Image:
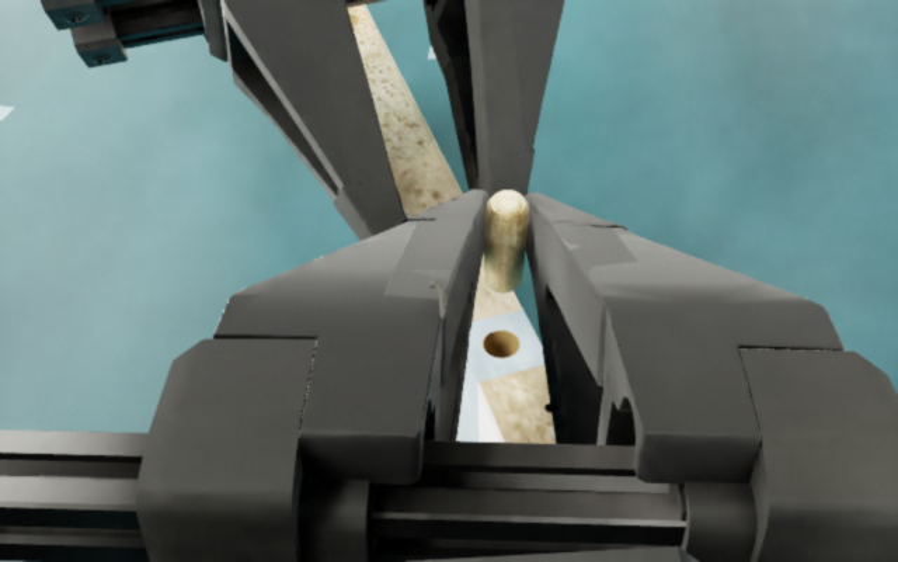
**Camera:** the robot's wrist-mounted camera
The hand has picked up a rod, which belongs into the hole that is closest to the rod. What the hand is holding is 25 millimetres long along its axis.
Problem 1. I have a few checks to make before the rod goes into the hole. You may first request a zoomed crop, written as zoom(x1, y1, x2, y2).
zoom(330, 100, 670, 440)
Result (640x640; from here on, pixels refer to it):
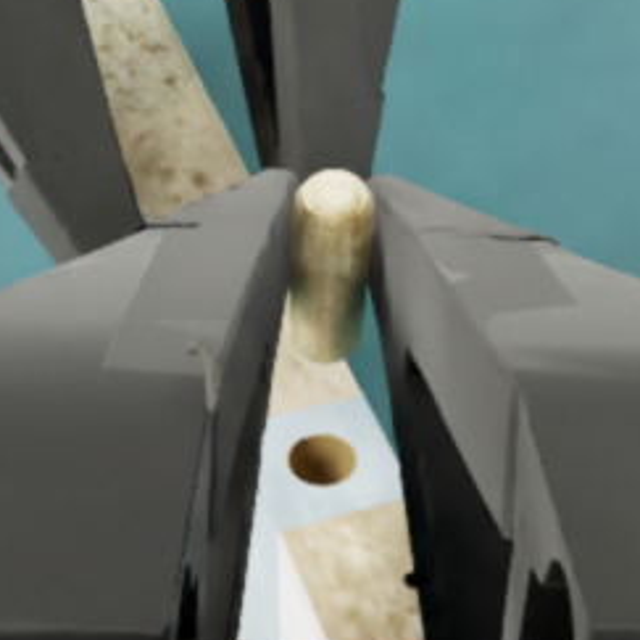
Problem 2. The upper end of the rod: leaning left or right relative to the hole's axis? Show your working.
Leading end at [324, 339]
20 mm back along its center line: [332, 225]
If it were straight, that would be at [326, 195]
The difference has a component of 7.1 px right
At about 9.99 px/mm, that's 7.1 / 9.99 = 0.7 mm
Its upper end leans asin(0.7 / 20) = 2° that way, so its leading end points left
Final answer: right
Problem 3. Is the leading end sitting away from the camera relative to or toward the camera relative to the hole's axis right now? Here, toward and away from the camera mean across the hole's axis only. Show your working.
Leading end at [324, 339], hole at [322, 459]
Gap along the axis ≈ 17.0 mm
Pushed straight in, it lands at [323, 446]
Its miss has a component of 13.4 px away from the camera
Scale that way ≈ 6.38 px/mm
Offset = 13.4 / 6.38 = 2.1 mm
Final answer: away
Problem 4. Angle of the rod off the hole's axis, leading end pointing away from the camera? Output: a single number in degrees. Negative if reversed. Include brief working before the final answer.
If it were straight, the rod would be seen about 47° from end-on
It's seen about 35° from end-on
Its upper end leans 47 - 35 = 12° toward the camera, so its leading end points away from the camera
Final answer: 12
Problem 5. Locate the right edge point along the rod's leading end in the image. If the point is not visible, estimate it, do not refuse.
[361, 341]
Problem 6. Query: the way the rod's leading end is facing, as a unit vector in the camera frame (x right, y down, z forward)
[0.01, 0.57, 0.82]
